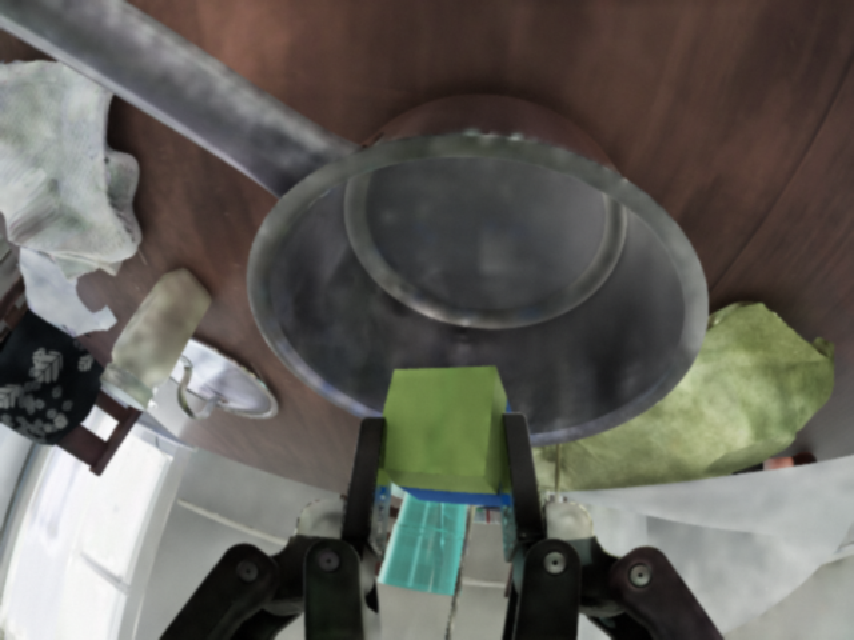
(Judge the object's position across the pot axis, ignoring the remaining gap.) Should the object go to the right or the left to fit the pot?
It should go to the right.
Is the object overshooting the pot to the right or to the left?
left
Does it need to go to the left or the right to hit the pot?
right
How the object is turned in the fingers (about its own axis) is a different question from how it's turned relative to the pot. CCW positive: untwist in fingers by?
-16°
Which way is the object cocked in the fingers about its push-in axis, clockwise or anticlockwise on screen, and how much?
anticlockwise, 16°
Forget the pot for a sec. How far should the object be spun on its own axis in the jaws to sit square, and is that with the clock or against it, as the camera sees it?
16 degrees with the clock
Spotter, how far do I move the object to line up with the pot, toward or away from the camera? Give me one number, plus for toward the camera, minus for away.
+8.1 mm
